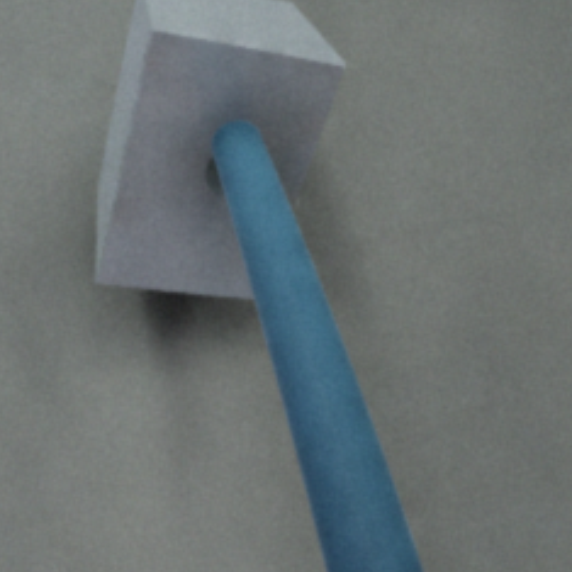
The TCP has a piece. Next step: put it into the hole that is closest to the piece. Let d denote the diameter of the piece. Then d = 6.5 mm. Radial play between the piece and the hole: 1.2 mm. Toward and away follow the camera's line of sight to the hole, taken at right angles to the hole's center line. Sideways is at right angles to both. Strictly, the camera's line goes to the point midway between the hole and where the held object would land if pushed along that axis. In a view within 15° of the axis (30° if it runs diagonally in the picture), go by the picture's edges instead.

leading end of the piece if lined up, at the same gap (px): (238, 173)
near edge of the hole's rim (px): (228, 145)
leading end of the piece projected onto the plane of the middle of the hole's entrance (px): (234, 136)

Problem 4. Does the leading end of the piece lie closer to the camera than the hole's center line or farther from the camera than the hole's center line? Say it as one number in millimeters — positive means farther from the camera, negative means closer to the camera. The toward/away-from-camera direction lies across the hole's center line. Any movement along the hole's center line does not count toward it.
-5.5
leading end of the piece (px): (234, 138)

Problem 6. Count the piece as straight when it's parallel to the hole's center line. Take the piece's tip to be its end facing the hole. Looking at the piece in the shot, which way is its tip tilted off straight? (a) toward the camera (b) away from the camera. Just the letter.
a

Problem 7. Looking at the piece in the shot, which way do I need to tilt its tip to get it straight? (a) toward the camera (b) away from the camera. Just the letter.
b
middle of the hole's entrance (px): (238, 172)
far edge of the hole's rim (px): (247, 197)

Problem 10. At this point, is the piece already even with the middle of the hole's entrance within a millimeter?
yes
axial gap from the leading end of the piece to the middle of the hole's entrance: 0.4 mm
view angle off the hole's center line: 34 degrees
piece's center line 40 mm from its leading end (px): (322, 400)
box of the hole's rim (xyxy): [205, 142, 271, 199]
